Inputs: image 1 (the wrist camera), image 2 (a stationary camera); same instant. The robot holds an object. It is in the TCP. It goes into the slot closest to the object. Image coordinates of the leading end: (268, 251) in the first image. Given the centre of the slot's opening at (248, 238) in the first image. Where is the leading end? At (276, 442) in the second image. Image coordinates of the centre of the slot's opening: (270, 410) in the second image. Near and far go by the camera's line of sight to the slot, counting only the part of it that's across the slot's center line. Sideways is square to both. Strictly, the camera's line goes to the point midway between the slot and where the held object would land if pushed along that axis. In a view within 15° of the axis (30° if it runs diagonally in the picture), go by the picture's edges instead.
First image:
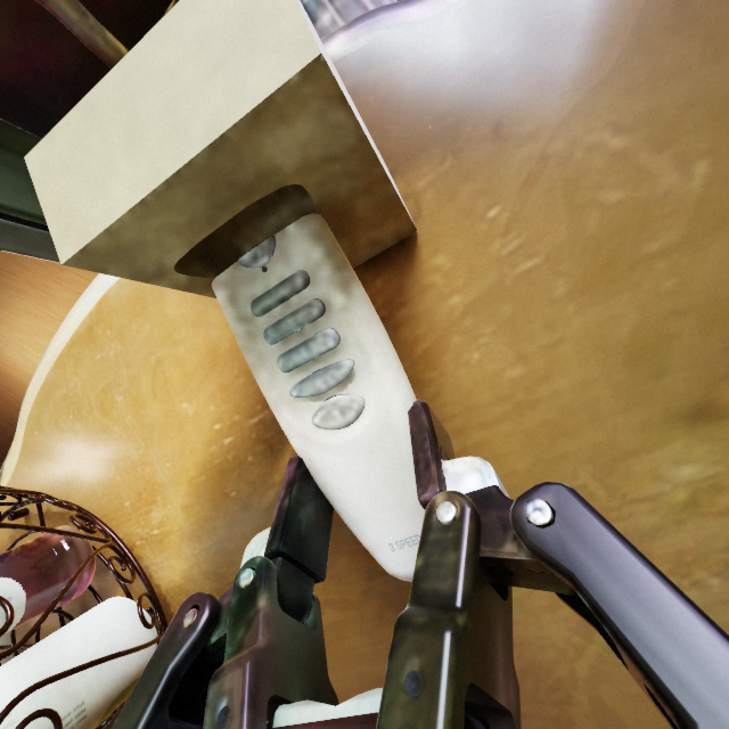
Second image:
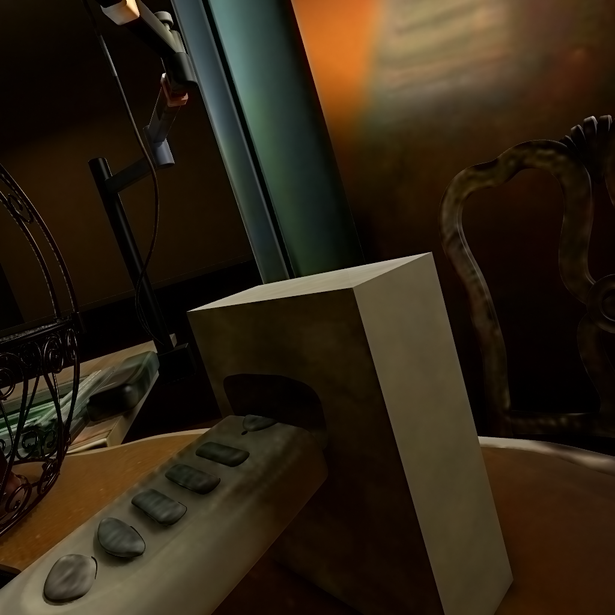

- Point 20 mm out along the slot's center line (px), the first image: (270, 291)
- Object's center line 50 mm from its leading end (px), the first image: (332, 373)
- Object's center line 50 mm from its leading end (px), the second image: (141, 568)
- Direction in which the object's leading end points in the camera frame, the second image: [0.64, -0.45, 0.63]
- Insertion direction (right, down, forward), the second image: [0.70, -0.32, 0.64]
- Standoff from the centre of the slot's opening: 1.9 mm
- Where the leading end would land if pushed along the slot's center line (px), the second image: (280, 439)
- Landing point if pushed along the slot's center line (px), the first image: (266, 246)
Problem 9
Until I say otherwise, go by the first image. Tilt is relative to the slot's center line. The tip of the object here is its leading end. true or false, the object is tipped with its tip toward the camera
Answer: true
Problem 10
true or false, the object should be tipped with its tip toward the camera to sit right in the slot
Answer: false
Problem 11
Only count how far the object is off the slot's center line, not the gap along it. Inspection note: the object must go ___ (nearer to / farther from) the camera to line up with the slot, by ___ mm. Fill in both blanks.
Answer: Nearer to, 9.1 mm
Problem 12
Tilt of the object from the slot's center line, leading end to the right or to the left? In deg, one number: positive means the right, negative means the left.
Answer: -5
